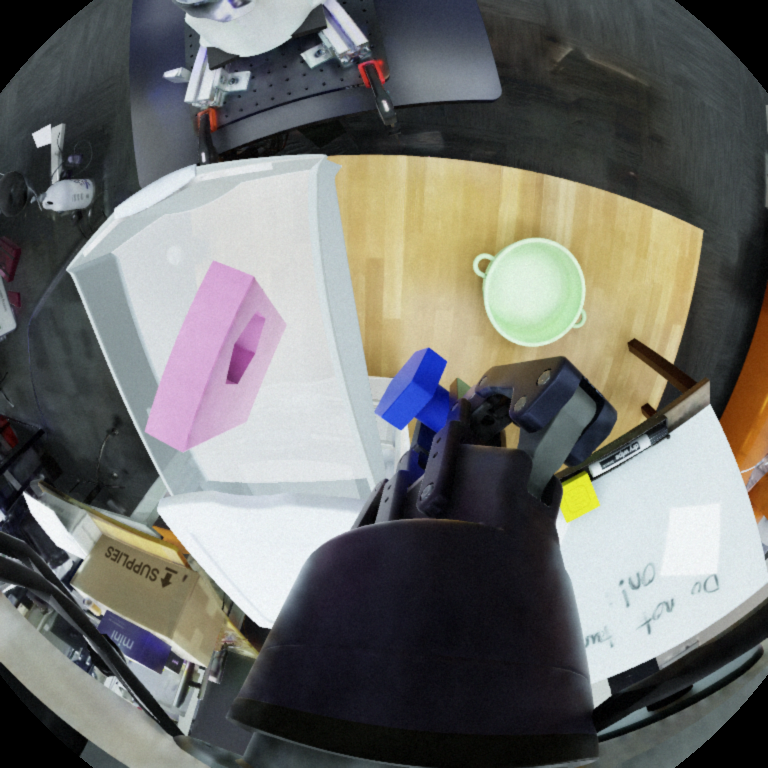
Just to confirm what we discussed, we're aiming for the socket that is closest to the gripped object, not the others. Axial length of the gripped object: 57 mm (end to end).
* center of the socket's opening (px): (246, 349)
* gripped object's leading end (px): (399, 381)
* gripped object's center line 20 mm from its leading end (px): (428, 402)
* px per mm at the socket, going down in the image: 1.7
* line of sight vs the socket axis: 75 degrees
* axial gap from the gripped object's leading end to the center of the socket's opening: 87.5 mm
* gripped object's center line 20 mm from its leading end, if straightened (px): (432, 395)
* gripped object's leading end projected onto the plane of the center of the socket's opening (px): (251, 317)
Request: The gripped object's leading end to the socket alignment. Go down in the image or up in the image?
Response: down
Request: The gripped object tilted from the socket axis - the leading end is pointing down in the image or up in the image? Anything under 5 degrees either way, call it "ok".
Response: up
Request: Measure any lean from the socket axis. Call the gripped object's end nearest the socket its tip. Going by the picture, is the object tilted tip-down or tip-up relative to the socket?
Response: tip-up
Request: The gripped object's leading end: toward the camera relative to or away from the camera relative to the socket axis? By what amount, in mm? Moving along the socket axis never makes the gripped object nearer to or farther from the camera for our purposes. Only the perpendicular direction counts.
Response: Unclear from this view: somewhere between 21.0 mm toward and 11.0 mm toward. I'd look again from closer, or from another side.
